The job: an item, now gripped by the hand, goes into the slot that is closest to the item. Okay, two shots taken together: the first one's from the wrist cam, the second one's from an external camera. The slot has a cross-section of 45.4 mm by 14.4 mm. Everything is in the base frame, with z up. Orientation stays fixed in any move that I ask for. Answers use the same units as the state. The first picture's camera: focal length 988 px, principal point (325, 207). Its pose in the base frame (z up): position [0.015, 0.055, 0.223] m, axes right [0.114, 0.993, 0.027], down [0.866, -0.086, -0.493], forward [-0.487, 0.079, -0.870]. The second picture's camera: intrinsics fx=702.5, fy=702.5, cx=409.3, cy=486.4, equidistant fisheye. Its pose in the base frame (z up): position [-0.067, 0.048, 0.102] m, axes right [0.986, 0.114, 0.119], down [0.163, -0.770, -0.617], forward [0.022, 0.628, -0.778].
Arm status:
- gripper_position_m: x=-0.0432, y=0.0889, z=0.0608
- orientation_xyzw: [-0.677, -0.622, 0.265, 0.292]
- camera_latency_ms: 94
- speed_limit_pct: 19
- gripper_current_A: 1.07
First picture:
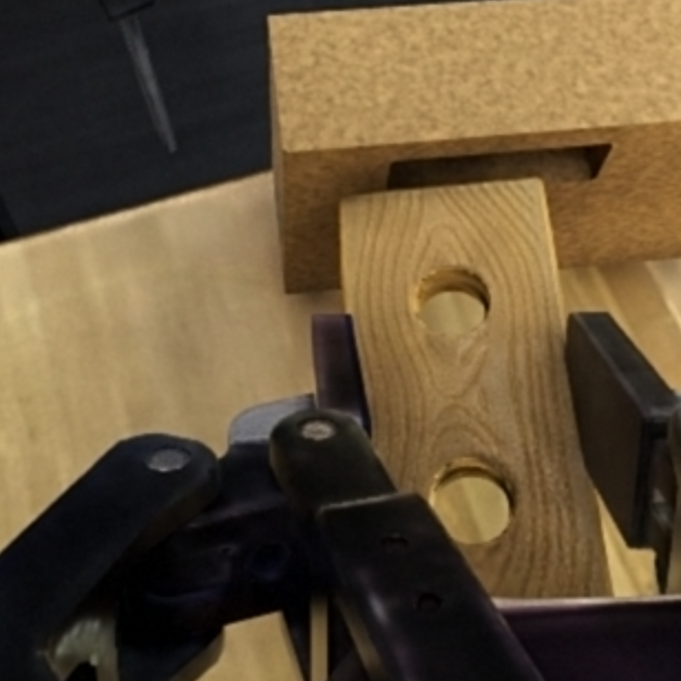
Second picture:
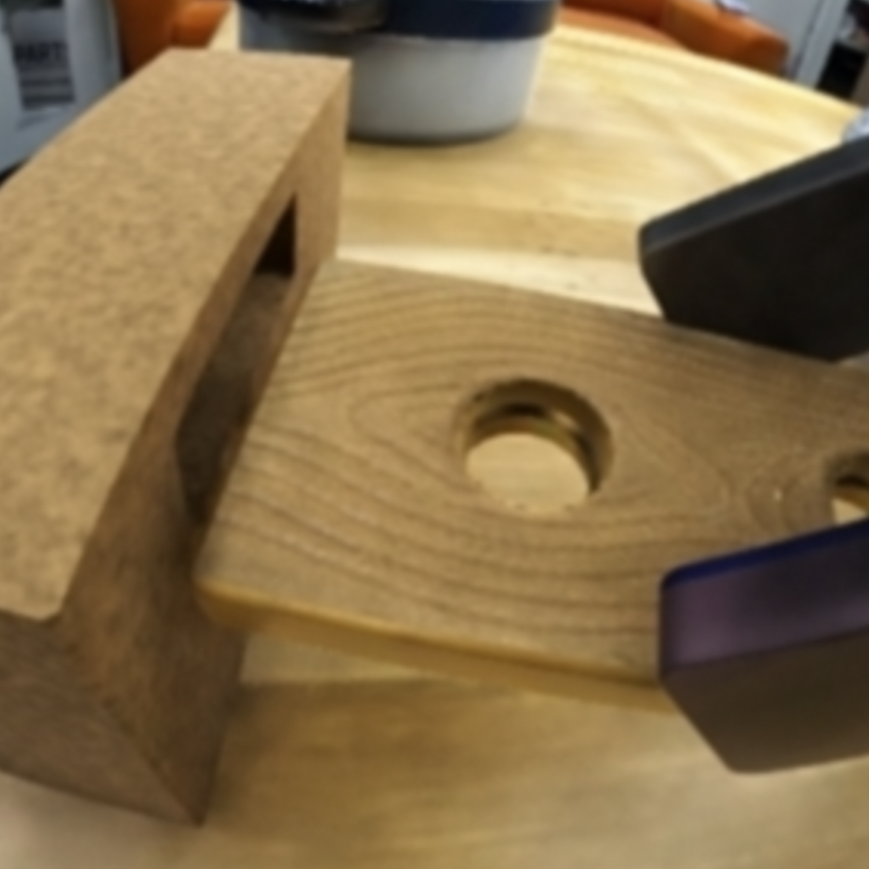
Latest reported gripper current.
1.07 A

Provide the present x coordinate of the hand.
-0.0432 m

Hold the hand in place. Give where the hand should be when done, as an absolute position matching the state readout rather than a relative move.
x=-0.0432, y=0.0889, z=0.0608
